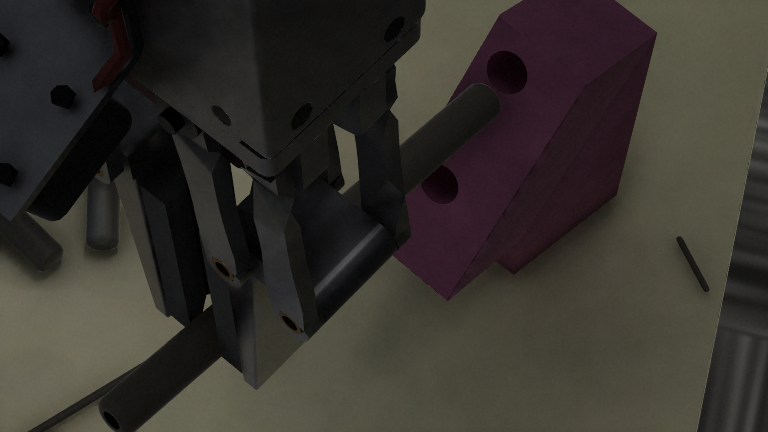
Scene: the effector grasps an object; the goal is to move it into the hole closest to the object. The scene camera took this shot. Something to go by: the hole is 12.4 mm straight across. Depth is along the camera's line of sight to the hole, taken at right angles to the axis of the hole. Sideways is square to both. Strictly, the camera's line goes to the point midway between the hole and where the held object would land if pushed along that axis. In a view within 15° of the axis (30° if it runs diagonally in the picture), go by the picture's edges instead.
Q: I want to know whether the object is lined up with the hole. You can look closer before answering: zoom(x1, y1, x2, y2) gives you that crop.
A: zoom(370, 0, 580, 210)
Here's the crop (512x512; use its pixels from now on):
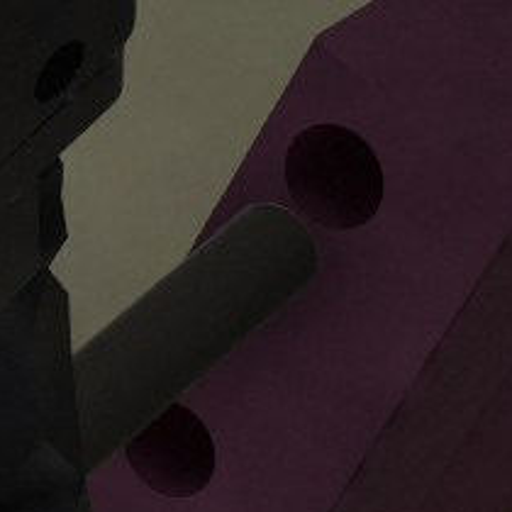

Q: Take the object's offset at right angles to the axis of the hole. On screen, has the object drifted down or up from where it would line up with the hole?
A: Down

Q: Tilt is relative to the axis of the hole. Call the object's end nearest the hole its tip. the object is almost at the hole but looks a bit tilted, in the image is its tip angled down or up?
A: its tip is angled up.

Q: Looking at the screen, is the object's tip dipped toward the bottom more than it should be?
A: No

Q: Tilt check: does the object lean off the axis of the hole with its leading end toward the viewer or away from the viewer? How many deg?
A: 20° toward
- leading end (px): (286, 238)
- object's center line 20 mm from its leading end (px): (170, 338)
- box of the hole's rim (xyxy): [284, 123, 383, 230]
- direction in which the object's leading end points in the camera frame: [0.65, -0.57, 0.50]
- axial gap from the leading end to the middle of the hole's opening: 15 mm
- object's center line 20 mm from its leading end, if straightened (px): (198, 298)
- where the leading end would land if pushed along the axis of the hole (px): (350, 194)
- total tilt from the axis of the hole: 21°
